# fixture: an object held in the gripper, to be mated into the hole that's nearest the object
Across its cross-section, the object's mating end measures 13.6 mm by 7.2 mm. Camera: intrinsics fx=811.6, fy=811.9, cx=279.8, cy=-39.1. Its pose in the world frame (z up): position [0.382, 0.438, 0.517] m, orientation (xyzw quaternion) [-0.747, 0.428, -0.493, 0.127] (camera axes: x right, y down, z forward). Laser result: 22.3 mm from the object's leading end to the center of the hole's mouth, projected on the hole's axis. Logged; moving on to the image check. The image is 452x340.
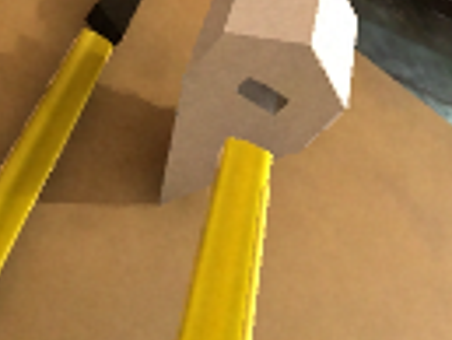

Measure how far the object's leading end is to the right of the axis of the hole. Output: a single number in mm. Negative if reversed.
-0.5
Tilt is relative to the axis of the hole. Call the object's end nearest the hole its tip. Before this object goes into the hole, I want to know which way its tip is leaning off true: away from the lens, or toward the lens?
Away from the lens
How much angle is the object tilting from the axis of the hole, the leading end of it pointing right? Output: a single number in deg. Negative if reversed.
-2.3
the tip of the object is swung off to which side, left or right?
left
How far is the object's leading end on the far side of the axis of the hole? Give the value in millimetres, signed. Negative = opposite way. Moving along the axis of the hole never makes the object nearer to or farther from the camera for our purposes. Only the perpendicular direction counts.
0.7
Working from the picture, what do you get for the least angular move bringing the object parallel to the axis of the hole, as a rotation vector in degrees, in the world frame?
[0, -8, 2]
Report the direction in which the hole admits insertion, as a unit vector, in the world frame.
[1.00, 0.00, 0.00]
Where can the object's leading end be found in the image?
[246, 152]
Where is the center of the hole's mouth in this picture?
[262, 95]
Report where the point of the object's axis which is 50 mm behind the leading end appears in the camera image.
[218, 299]
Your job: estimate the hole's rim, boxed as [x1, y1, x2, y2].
[235, 77, 289, 114]
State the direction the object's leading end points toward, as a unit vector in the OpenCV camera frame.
[0.08, -0.40, 0.91]
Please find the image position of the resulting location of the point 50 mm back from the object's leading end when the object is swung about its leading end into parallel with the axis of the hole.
[203, 320]
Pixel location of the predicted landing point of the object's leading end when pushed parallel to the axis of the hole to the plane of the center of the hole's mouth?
[260, 97]
